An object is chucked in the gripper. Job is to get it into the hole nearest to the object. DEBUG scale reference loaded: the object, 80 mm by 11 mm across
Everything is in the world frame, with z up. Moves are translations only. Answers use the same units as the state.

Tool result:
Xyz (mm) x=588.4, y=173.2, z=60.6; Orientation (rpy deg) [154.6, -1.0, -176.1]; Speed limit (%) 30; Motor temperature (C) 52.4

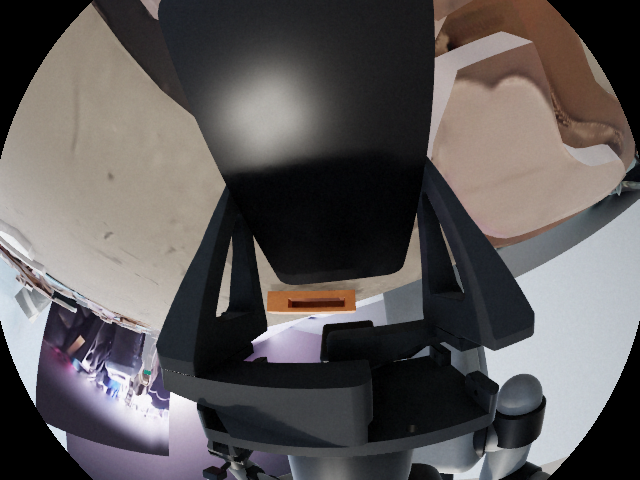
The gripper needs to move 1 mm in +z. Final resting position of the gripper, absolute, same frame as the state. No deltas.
x=588.4, y=173.2, z=61.6
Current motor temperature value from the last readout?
52.4 C
